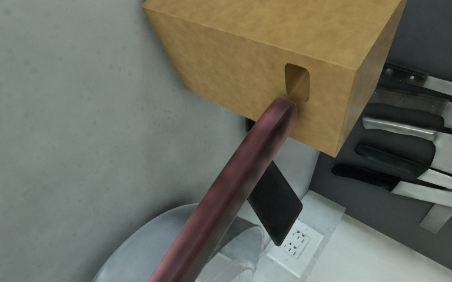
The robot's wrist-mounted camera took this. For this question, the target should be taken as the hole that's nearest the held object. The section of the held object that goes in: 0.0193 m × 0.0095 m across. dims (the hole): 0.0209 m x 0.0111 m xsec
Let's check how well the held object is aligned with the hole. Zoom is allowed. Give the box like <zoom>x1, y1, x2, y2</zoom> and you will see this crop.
<zoom>150, 20, 390, 260</zoom>
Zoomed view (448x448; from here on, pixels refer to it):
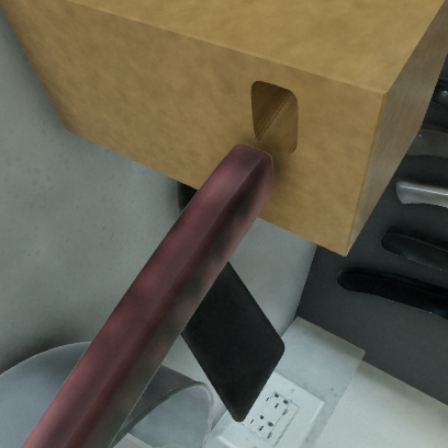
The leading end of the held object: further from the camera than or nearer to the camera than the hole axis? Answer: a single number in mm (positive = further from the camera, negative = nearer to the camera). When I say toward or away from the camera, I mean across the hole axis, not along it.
3
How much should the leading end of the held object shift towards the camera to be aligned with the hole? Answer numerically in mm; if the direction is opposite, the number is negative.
3
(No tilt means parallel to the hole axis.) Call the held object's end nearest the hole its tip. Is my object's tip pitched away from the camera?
No.
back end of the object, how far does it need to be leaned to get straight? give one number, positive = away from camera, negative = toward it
-4°
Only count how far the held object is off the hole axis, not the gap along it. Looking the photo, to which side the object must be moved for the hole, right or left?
Left
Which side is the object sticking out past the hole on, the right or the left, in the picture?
right
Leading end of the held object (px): (260, 159)
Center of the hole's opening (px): (274, 119)
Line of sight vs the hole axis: 55°
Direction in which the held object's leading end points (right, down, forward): [0.58, -0.79, 0.22]
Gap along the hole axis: 8 mm
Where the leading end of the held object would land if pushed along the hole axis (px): (279, 132)
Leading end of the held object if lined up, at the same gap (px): (255, 146)
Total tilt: 4°
